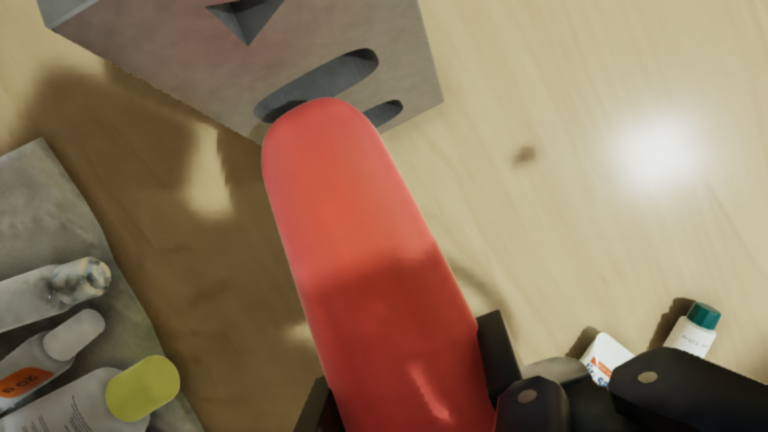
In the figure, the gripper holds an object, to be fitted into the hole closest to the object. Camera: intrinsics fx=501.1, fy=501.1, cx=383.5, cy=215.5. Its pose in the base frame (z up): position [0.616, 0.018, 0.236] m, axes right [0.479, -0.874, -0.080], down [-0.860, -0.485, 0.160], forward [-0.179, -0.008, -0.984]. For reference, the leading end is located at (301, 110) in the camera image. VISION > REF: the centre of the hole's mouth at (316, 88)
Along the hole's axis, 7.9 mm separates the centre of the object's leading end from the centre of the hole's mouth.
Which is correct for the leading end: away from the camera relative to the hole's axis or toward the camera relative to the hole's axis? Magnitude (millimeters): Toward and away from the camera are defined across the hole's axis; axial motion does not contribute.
Toward, 7.0 mm
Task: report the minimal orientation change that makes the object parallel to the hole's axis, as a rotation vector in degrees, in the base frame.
[1, 0, 1]
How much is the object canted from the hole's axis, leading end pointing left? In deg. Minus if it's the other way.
-1
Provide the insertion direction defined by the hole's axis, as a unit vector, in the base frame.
[0.54, 0.79, -0.29]
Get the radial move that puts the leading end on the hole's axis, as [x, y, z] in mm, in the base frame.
[2.9, -4.9, -7.7]
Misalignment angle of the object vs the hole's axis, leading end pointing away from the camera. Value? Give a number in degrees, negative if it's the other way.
0
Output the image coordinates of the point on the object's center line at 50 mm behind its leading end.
(369, 273)
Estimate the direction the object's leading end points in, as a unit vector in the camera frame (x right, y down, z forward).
[-0.39, -0.90, 0.19]
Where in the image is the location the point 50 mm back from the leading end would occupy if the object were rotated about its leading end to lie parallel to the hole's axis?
(373, 271)
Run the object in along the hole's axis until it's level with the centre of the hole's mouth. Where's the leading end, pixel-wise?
(291, 86)
